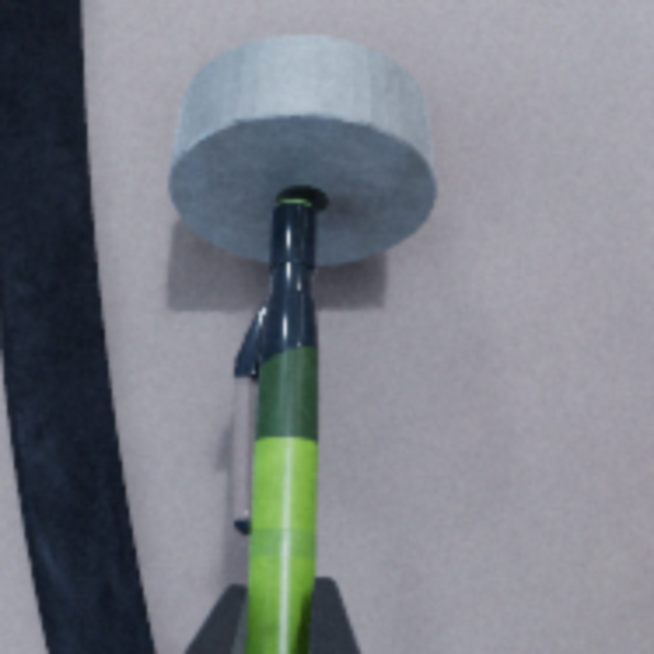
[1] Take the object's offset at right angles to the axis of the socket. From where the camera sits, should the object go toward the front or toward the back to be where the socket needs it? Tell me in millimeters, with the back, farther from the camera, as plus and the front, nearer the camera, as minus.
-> -2.0 mm
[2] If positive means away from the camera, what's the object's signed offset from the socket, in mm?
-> +2.0 mm
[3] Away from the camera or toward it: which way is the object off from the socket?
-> away
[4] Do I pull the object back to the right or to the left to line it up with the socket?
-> right
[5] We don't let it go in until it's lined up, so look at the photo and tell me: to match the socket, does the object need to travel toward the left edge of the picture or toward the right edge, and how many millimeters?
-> Toward the right edge, 1.5 mm
